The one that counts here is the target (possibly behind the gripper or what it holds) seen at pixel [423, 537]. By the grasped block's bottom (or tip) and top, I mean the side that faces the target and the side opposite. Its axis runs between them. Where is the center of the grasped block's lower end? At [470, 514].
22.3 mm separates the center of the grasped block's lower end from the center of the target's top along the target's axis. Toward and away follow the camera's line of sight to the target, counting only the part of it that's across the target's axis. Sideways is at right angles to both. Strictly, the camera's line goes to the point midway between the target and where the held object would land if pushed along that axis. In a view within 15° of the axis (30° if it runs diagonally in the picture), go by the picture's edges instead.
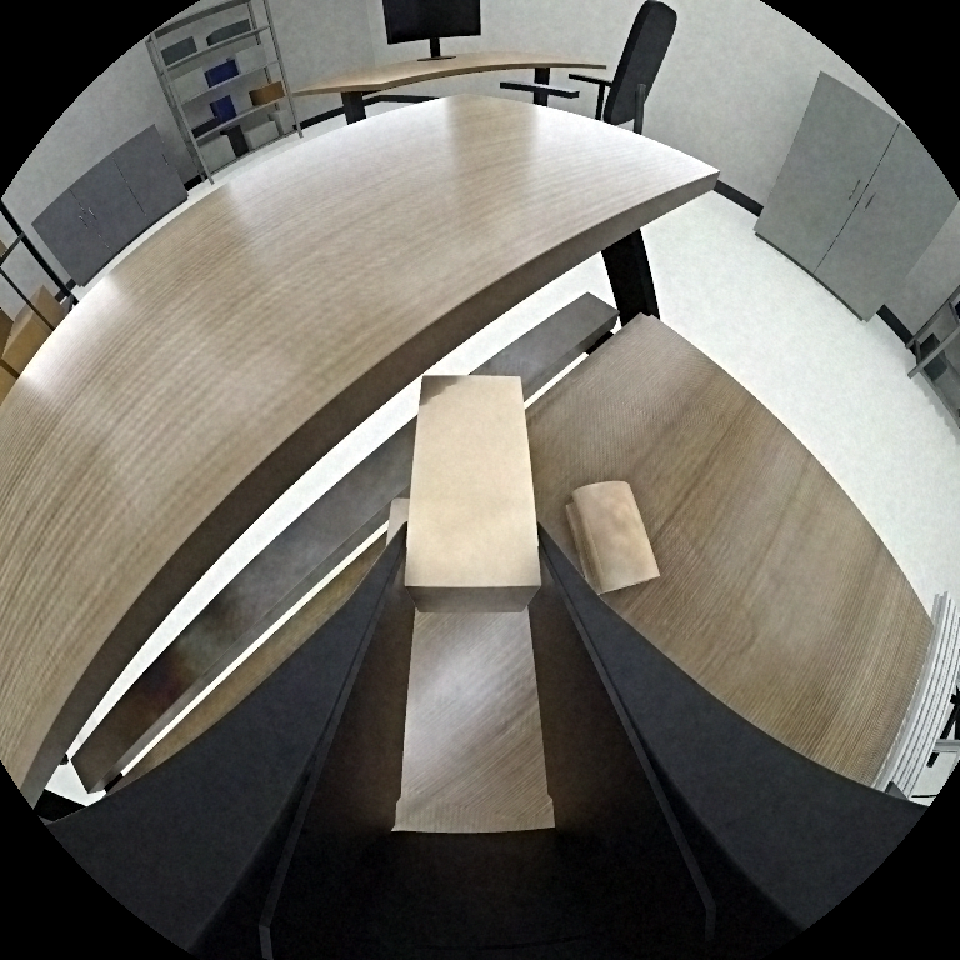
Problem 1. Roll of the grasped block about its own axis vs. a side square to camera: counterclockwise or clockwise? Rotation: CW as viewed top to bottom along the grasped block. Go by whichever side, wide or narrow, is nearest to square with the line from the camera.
counterclockwise
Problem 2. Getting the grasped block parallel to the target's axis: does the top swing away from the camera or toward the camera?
toward
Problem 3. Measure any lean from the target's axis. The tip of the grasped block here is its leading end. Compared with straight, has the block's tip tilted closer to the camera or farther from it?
Closer to the camera.
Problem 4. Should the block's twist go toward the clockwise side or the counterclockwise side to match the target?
clockwise
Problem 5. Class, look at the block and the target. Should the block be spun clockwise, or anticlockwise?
clockwise
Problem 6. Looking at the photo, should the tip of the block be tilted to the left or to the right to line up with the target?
To the right.
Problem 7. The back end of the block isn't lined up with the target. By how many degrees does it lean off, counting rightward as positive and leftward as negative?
+6°
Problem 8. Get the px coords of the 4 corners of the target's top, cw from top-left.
[390, 496], [464, 499], [460, 581], [382, 576]
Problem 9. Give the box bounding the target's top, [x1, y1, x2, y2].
[382, 496, 464, 581]
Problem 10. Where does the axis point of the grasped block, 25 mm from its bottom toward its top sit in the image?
[471, 470]
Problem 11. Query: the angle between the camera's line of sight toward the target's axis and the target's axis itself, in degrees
17°
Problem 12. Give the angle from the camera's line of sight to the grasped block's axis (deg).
26°
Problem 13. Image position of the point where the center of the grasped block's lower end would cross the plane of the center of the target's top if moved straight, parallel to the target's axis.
[472, 532]
